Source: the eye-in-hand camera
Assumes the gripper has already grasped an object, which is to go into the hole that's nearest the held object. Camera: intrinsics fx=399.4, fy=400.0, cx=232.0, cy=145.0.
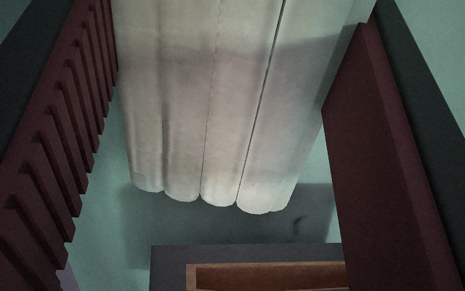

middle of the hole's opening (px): [281, 276]
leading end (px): [206, 199]
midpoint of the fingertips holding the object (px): [226, 35]
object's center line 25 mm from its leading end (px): [214, 145]
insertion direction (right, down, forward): [-0.13, 0.66, 0.74]
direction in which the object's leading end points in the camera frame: [-0.12, 0.63, 0.77]

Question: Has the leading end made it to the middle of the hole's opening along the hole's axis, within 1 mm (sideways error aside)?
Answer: no
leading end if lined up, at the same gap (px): [287, 267]
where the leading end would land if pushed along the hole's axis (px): [205, 210]
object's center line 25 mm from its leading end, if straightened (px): [215, 141]

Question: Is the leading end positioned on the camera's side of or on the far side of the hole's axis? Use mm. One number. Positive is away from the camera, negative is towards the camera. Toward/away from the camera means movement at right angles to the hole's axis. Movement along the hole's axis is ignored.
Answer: 12.5

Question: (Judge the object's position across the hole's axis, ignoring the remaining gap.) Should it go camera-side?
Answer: Yes.

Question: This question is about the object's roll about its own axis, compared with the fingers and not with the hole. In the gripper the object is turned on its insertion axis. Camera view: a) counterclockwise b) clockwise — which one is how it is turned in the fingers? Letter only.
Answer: b

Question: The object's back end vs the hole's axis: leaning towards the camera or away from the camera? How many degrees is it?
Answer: 3 deg towards

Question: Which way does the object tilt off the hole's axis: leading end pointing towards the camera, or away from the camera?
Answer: away

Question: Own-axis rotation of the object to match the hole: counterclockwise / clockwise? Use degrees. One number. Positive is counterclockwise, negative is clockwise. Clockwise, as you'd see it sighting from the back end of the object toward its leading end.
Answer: 13

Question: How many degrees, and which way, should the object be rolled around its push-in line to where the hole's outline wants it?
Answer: 13° counterclockwise.
